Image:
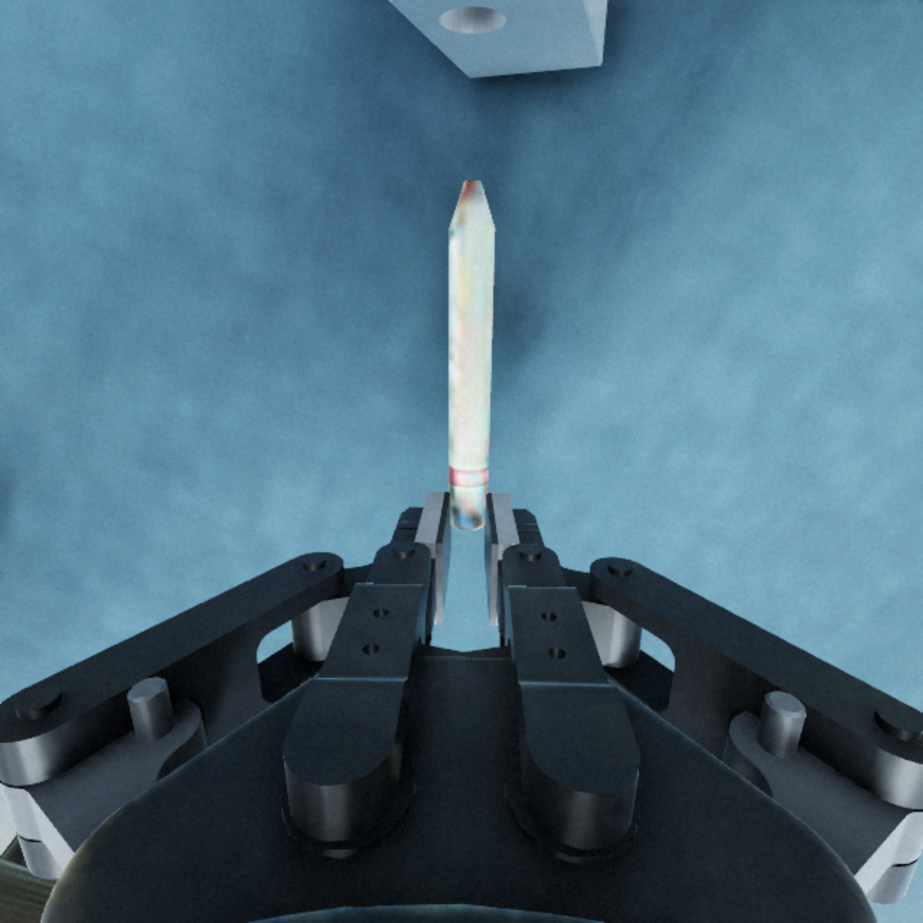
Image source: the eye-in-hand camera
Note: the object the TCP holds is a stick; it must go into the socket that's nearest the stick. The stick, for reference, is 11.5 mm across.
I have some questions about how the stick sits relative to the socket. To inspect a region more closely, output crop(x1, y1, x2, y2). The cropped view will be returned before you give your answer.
crop(270, 0, 730, 460)
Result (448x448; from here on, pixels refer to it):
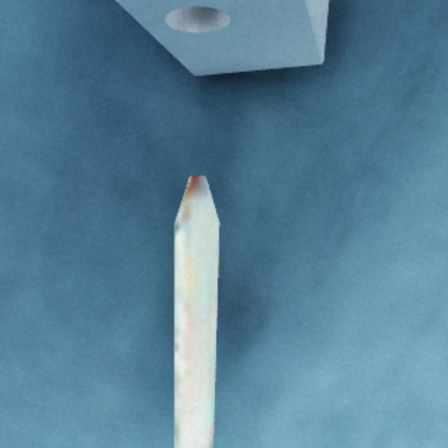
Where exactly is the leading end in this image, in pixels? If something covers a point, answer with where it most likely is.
[197, 176]
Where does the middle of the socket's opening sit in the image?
[197, 20]
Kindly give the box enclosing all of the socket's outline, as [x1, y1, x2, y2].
[164, 6, 230, 32]
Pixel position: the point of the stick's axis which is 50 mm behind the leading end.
[194, 373]
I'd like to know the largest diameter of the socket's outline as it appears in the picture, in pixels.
65 px
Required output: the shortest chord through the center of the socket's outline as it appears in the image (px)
26 px
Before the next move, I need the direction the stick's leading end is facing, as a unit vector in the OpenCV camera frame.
[0.01, -0.95, -0.30]
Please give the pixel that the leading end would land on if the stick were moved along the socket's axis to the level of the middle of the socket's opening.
[199, 17]
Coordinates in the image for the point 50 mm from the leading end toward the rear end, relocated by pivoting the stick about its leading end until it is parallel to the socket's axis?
[195, 370]
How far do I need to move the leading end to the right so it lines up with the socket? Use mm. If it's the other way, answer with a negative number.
-0.4
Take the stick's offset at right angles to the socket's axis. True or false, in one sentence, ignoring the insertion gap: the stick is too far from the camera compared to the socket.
False, it is not too far from the camera.
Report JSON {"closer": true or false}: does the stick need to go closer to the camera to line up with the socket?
{"closer": false}
